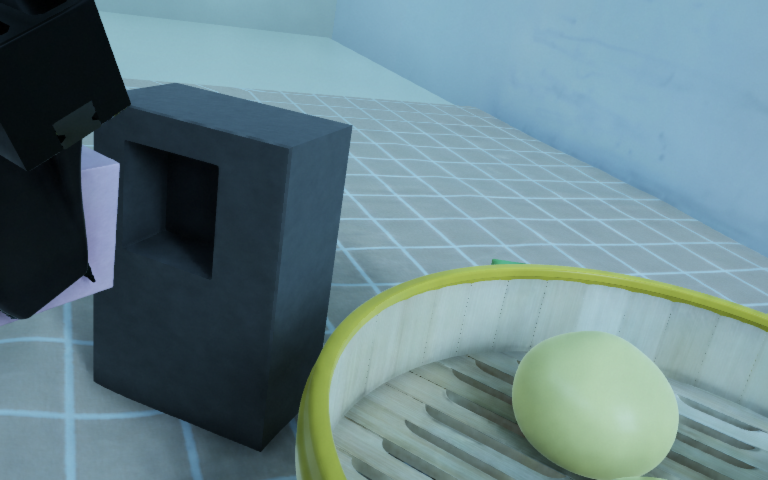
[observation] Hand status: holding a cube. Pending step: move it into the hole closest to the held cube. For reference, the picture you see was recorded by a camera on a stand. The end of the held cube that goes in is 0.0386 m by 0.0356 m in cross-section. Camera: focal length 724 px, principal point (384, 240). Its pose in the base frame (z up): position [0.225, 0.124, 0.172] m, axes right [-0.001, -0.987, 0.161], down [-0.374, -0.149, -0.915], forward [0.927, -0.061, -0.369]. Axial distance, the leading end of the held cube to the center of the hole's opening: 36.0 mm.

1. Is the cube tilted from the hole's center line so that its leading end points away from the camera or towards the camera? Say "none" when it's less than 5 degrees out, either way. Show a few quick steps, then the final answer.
If it were straight, the cube would be seen about 47° from end-on
It's seen about 56° from end-on
Its back end leans 56 - 47 = 9° away from the camera, so its leading end points towards the camera
Answer: towards

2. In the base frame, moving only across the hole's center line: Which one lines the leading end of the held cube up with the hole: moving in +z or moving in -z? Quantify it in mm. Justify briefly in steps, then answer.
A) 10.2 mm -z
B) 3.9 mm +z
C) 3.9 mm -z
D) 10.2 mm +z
Move down in the image ≈ 11.0 mm, along [-0.20, -0.48, -0.85]
Move away from the camera ≈ 1.6 mm, along [0.33, 0.79, -0.52]
z: 11.0 × -0.85 + 1.6 × -0.52 = -10.2 mm
Answer: A

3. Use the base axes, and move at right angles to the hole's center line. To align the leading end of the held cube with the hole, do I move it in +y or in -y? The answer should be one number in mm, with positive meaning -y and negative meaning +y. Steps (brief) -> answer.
Move down in the image ≈ 11.0 mm, along [-0.20, -0.48, -0.85]
Move away from the camera ≈ 1.6 mm, along [0.33, 0.79, -0.52]
y: 11.0 × -0.48 + 1.6 × 0.79 = -4.0 mm
Answer: +4.0

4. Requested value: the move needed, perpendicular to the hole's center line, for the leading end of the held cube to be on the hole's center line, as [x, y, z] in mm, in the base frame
[-1.7, -4.0, -10.3]

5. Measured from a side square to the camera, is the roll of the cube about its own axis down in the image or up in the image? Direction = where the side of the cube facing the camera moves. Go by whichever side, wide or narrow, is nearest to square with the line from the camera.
down

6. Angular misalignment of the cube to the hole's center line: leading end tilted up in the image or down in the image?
down

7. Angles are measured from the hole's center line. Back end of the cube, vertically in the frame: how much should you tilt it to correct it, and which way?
6°, down

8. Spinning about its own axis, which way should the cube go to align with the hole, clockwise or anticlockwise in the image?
It should go anticlockwise.

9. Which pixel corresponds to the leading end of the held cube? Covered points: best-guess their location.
(77, 204)

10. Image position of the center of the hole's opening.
(168, 210)

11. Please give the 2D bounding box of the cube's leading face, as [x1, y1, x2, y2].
[37, 121, 123, 287]

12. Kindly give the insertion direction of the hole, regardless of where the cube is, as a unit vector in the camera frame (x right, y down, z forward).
[0.37, -0.29, 0.88]

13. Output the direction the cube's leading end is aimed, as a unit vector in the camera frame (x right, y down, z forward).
[0.53, -0.23, 0.82]

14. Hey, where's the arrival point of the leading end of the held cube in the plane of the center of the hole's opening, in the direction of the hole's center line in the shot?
(158, 177)

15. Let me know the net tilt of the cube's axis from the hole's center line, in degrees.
10 degrees
